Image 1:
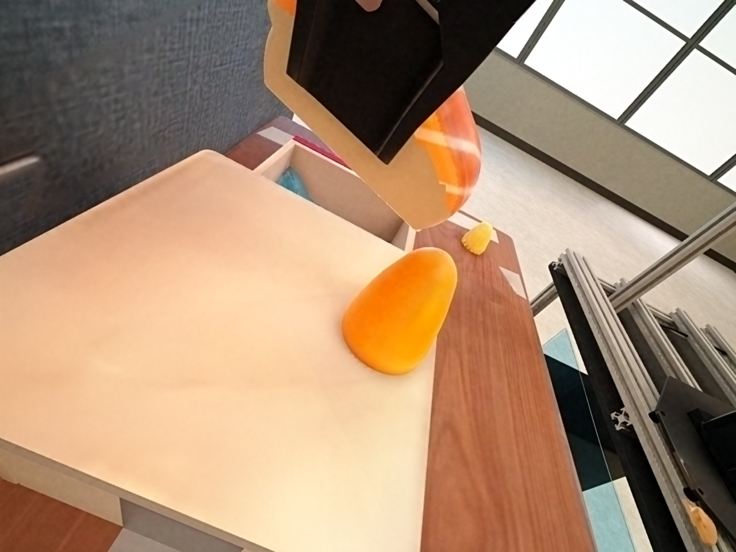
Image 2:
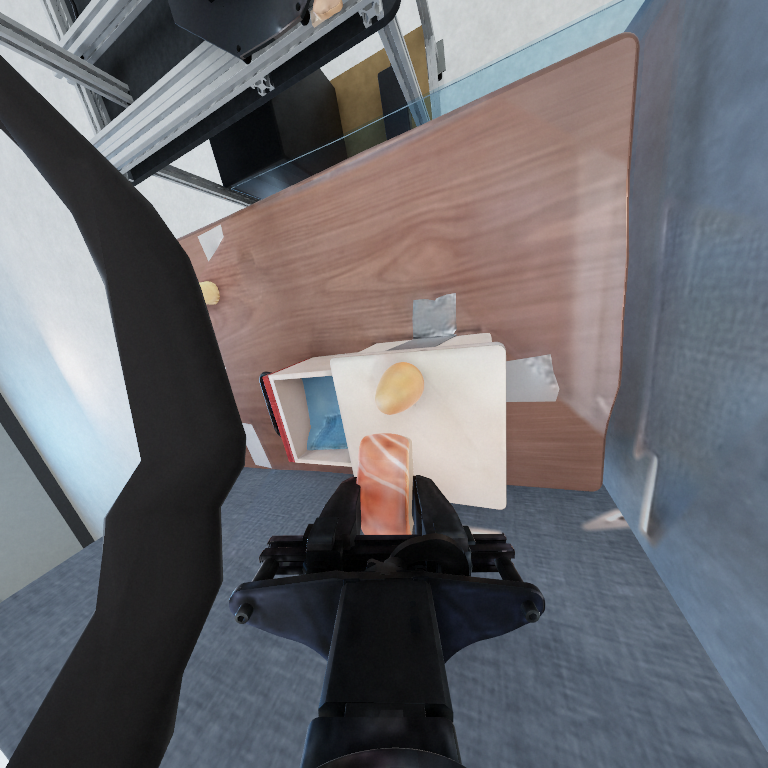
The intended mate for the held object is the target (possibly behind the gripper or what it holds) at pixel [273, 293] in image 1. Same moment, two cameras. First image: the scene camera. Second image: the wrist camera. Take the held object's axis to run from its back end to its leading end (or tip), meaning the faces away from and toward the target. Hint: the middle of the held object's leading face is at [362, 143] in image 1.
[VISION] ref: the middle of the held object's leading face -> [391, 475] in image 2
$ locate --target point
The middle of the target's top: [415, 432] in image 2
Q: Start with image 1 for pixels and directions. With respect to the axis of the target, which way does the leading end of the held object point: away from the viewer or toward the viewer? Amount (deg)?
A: away, 10 deg
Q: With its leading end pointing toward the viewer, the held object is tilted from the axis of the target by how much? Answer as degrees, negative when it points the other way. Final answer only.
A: -10
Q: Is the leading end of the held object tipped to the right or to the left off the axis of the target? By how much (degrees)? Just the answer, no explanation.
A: left, 16 deg
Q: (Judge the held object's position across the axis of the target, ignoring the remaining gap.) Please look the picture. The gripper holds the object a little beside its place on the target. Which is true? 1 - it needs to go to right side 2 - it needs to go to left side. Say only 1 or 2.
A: 2
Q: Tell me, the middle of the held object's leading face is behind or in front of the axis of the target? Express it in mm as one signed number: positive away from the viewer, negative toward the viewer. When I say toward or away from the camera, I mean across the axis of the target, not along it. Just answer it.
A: -2.9
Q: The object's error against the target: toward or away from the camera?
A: Toward
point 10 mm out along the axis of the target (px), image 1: [280, 276]
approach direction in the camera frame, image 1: [-0.41, 0.67, 0.62]
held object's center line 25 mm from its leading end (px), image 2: [380, 493]
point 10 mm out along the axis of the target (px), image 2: [412, 438]
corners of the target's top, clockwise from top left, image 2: [327, 357], [506, 343], [507, 511], [356, 490]
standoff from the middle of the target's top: 69.0 mm
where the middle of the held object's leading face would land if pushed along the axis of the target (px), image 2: [416, 424]
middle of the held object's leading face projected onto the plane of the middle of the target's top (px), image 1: [290, 305]
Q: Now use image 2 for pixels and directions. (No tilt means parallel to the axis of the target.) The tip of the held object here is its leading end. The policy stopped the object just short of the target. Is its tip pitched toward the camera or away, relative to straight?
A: Its tip is pitched away from the camera.
